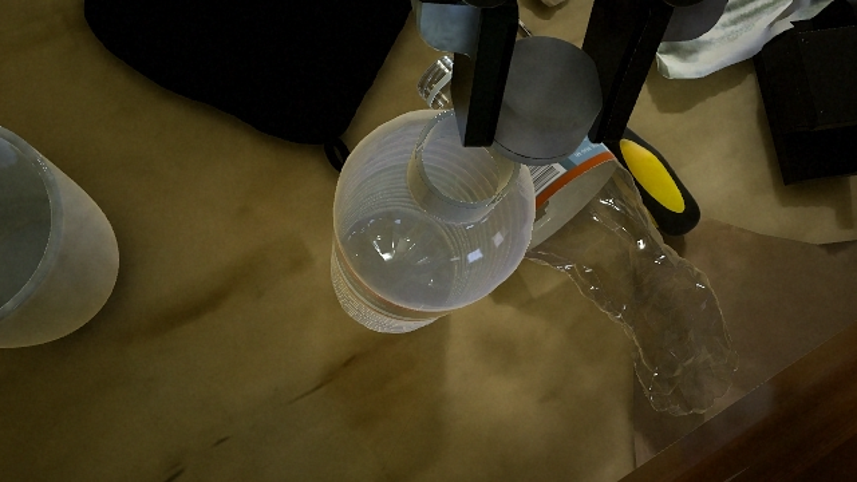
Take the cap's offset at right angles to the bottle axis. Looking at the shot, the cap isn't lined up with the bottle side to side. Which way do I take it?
Left
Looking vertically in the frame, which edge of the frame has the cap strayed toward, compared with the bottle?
The top edge
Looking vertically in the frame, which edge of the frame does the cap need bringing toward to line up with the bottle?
The bottom edge
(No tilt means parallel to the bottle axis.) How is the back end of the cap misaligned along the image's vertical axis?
Tilted up
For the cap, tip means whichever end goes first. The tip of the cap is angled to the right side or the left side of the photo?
It is angled to the right side.
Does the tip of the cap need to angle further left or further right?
Further left
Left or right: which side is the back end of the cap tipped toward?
Left
